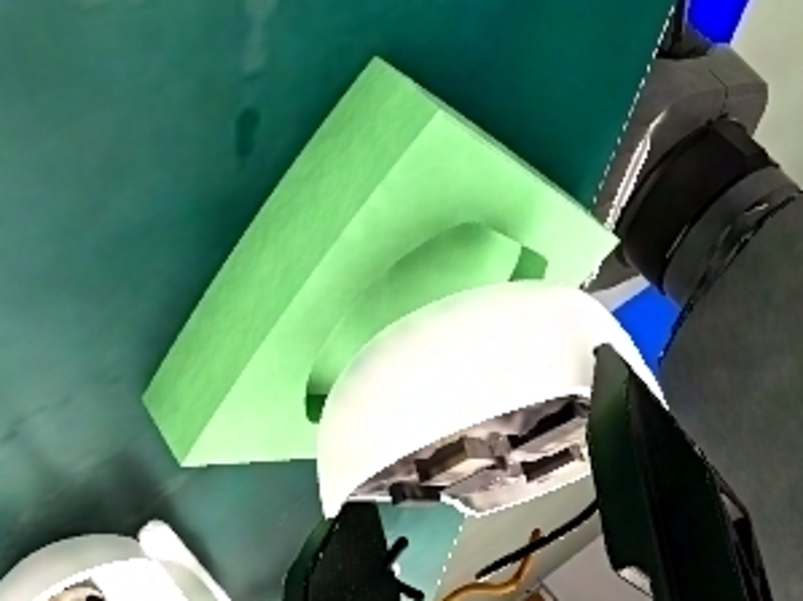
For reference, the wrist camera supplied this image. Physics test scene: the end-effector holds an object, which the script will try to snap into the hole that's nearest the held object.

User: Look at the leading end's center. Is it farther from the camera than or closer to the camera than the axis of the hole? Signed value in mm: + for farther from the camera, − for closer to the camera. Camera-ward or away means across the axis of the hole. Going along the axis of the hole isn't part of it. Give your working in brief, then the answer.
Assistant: Leading end at (468, 352), hole at (434, 335)
Gap along the axis ≈ 21.4 mm
Pushed straight in, it lands at (414, 292)
Its miss has a component of 45.1 px closer to the camera
Scale that way ≈ 1.82 px/mm
Offset = 45.1 / 1.82 = 24.8 mm
So: -24.8
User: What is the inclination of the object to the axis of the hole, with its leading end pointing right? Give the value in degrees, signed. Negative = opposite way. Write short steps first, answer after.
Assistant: Leading end at (468, 352)
50 mm back along its center line: (544, 560)
If it were straight, that would be at (617, 517)
The difference has a component of 83.3 px left
At about 4.77 px/mm, that's 83.3 / 4.77 = 17.5 mm
Its back end leans asin(17.5 / 50) = 20° that way, so its leading end points right
So: 20
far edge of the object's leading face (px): (499, 389)
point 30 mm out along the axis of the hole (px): (504, 414)
